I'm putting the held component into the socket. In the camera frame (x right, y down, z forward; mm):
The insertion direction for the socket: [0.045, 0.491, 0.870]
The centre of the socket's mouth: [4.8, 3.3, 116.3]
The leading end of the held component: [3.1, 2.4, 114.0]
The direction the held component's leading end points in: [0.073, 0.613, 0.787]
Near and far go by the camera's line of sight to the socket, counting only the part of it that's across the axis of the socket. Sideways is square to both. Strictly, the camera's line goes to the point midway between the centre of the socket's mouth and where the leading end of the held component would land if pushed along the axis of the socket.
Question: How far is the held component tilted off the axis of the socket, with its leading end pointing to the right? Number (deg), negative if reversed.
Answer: +2

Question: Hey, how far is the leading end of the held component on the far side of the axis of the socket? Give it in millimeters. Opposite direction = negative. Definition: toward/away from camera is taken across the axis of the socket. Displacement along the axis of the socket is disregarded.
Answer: 0

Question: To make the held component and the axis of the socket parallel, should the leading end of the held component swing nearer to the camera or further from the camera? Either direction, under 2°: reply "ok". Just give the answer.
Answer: further

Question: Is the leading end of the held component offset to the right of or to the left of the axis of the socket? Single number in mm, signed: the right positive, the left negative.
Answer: -2
